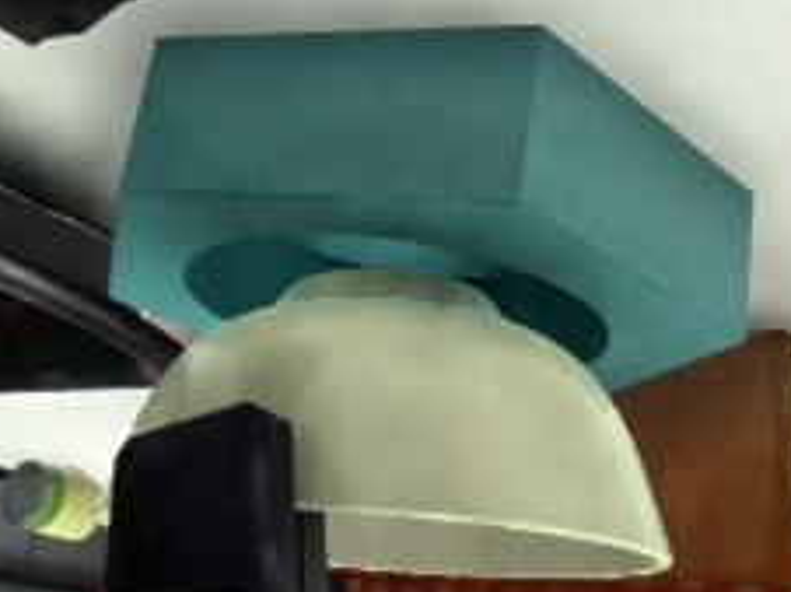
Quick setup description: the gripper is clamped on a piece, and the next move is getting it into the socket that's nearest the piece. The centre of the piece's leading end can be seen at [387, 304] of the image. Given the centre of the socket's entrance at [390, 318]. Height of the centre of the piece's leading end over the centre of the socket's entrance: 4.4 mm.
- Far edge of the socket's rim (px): [381, 370]
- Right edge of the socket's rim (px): [604, 352]
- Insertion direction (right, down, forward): [0.18, -0.94, 0.30]
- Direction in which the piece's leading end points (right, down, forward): [0.09, -0.95, 0.31]
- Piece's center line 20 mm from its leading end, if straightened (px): [367, 427]
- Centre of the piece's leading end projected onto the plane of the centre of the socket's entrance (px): [391, 277]
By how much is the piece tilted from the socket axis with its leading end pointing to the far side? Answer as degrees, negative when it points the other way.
0
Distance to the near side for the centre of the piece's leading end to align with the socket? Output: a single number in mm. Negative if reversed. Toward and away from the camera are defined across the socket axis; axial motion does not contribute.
-21.4
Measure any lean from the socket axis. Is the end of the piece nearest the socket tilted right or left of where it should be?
left
